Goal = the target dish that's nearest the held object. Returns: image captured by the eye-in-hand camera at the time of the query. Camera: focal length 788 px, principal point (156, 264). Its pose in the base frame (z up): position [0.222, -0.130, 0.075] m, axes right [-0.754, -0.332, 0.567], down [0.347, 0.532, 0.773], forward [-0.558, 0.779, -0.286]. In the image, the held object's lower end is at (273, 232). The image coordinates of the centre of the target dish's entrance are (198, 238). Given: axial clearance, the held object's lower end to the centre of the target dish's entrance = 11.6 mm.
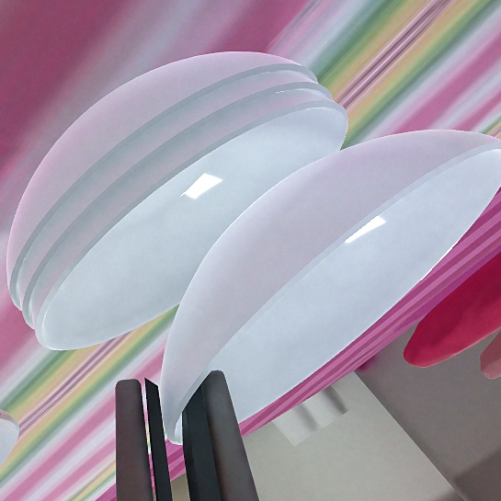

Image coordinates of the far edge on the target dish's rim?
(227, 267)
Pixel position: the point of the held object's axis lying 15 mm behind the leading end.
(326, 290)
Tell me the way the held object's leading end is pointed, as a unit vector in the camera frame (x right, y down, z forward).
[-0.59, -0.72, 0.36]
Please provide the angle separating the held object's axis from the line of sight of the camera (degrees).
72°
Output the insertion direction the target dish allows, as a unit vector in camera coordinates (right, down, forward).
[-0.57, -0.77, 0.29]
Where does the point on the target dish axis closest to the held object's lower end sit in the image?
(230, 281)
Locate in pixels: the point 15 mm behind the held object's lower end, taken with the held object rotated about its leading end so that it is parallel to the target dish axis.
(322, 294)
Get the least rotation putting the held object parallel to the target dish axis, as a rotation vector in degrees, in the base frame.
[-6, 0, 0]
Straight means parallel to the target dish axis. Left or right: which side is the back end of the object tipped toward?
Right
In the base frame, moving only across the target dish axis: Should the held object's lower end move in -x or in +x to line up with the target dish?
+x
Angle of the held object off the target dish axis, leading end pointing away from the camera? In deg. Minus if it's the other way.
4
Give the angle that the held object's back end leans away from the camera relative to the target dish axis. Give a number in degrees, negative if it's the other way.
-4
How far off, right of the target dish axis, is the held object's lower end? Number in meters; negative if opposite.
0.0124
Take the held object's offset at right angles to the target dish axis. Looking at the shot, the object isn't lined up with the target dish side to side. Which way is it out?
Right
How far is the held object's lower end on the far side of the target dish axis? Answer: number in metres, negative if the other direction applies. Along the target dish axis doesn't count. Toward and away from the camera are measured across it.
-0.0113
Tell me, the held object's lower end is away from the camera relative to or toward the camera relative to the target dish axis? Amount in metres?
toward, 0.0113 m
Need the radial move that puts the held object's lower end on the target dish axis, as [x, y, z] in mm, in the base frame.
[1.8, 16.7, 0.0]
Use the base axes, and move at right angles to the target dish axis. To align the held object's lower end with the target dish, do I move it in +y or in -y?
+y
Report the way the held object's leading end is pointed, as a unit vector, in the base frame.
[-0.01, 0.10, -1.00]
